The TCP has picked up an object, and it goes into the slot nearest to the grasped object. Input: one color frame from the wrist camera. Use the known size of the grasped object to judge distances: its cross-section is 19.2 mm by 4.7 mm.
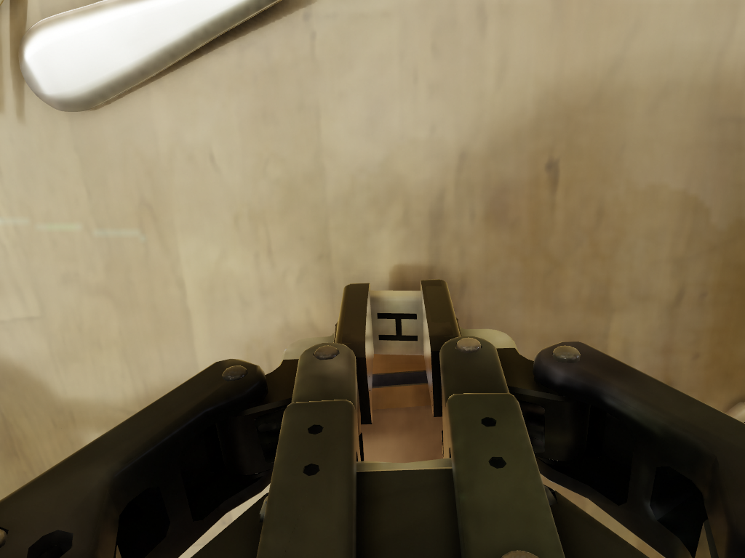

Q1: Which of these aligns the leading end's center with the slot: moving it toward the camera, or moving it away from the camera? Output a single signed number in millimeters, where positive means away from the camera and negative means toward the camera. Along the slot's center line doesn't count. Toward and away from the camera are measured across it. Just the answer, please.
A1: -0.9

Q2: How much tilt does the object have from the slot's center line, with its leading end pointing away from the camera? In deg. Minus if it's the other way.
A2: 1

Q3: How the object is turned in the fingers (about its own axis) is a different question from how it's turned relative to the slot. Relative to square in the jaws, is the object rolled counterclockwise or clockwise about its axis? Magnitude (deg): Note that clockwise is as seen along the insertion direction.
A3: Clockwise, 8°

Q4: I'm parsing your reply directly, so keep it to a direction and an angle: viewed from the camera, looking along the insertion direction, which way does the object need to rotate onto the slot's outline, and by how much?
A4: counterclockwise 11°

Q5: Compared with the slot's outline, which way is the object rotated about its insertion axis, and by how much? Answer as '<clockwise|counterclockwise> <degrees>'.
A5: clockwise 11
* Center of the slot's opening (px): [402, 378]
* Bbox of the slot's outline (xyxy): [367, 370, 437, 387]
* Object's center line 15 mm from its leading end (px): [397, 306]
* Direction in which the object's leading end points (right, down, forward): [0.06, 0.91, 0.42]
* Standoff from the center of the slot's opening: 8.7 mm
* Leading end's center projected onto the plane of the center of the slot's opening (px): [400, 377]
